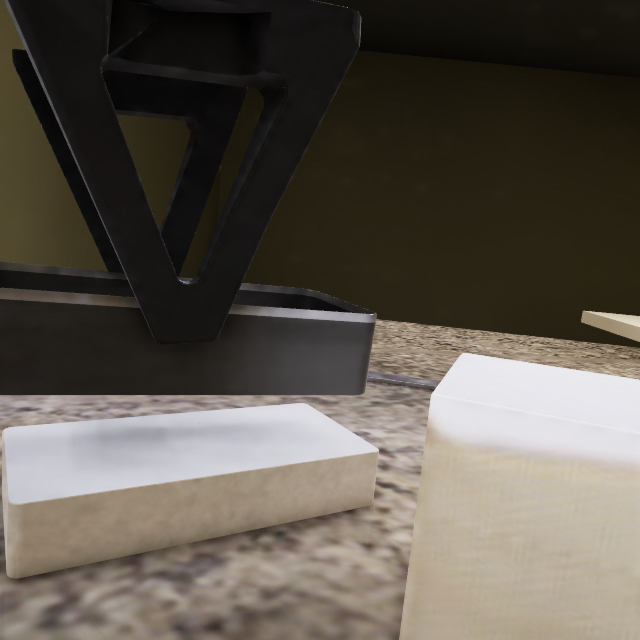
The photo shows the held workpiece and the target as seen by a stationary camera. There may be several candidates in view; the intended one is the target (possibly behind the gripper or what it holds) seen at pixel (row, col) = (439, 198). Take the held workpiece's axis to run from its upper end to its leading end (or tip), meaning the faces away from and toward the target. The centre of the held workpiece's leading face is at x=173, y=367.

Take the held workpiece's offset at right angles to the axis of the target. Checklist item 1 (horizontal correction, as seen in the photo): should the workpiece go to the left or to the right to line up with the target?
Right
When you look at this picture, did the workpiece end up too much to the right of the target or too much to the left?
left
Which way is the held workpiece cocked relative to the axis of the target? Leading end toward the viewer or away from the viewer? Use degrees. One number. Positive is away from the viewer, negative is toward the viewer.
0.5
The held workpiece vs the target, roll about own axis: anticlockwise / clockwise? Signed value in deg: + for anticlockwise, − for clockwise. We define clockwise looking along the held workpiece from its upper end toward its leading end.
-6.6
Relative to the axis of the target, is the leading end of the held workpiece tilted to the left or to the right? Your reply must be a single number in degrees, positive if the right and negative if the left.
-2.0
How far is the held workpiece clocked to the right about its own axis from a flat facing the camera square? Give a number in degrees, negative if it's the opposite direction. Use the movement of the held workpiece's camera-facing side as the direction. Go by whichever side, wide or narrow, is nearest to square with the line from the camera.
10.6
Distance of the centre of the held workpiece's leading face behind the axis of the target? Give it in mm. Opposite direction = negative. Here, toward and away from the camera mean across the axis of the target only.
-1
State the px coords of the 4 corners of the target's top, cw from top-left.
x=1, y=426, x=306, y=402, x=384, y=451, x=5, y=506
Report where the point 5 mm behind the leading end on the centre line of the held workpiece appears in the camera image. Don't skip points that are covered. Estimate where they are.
x=174, y=350
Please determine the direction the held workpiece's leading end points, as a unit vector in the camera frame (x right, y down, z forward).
[-0.13, 0.98, 0.15]
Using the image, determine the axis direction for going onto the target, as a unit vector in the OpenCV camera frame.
[-0.10, 0.98, 0.15]
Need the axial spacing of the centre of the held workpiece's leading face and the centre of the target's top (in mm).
22 mm
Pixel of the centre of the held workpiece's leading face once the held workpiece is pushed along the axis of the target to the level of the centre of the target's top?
x=168, y=440
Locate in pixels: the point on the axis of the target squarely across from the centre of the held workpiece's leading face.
x=203, y=367
